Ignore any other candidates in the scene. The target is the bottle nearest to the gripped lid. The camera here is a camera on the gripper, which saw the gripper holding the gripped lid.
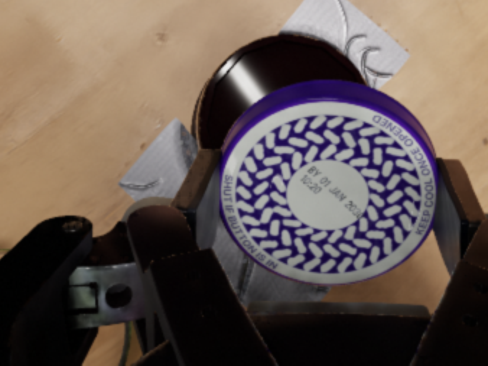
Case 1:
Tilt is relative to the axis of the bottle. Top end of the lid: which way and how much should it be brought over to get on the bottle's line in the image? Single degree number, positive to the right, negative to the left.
4.5°
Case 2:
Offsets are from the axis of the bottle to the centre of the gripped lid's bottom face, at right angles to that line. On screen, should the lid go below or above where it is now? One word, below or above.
above
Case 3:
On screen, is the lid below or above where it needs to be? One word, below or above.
below
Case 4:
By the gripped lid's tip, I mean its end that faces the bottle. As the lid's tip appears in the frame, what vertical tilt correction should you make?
Tip tilted down
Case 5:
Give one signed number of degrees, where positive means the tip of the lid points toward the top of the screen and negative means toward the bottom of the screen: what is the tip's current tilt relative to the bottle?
31.6
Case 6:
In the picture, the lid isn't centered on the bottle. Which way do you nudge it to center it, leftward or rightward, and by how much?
Leftward, 11.3 mm
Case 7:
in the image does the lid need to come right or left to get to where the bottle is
left
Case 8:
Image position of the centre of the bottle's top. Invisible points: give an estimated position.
(288,120)
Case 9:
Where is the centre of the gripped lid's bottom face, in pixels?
(327,178)
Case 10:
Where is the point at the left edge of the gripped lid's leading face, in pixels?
(218,173)
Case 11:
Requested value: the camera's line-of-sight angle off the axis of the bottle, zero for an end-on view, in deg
2.9
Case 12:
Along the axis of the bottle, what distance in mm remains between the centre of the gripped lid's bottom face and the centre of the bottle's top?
Unclear from nearly end-on: roughly 5 to 26 mm. A side view would settle it.
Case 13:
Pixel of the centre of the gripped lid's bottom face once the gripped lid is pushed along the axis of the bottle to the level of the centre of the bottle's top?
(321,175)
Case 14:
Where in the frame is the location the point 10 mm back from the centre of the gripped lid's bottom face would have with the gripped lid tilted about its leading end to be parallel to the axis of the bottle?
(330,180)
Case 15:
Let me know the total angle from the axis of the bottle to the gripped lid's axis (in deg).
32.0
